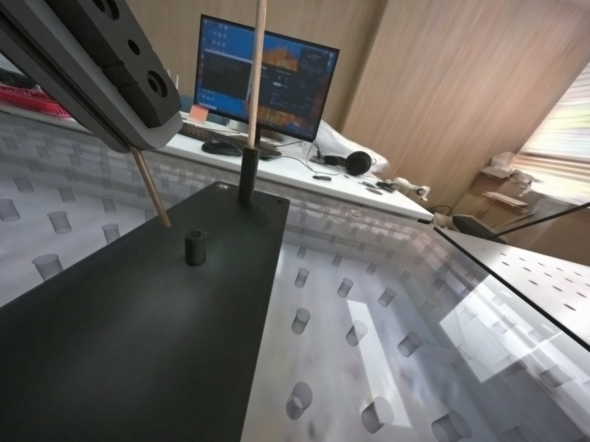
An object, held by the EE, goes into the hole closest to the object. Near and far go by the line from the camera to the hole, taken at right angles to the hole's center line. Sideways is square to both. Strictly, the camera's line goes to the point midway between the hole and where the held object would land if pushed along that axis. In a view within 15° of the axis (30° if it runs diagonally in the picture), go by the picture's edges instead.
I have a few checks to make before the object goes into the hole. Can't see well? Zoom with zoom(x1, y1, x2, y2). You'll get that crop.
zoom(130, 150, 240, 260)
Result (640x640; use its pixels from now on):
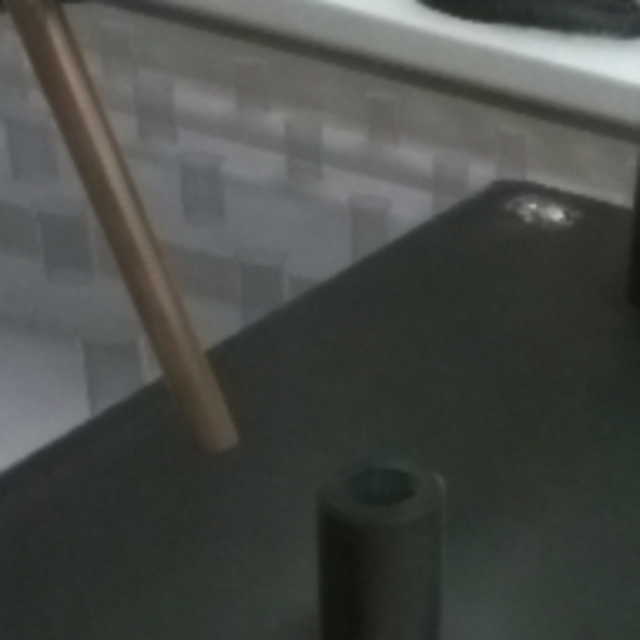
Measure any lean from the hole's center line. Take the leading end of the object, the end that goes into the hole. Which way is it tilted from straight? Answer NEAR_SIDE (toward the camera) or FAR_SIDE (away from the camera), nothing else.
NEAR_SIDE
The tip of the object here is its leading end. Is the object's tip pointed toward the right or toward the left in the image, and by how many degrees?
Toward the right, 15°
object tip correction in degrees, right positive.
-15
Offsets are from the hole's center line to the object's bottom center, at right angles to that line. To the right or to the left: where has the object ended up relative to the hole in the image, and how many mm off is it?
To the left, 9 mm
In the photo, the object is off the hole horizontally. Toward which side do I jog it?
The right side
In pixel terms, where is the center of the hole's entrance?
(382, 486)
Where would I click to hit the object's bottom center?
(218, 447)
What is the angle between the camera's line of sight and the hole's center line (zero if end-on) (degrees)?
55
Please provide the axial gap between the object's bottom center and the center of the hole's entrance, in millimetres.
2
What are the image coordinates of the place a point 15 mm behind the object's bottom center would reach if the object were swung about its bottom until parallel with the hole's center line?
(199, 237)
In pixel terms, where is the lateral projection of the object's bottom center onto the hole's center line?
(382, 467)
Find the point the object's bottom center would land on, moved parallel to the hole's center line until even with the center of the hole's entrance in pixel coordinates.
(220, 467)
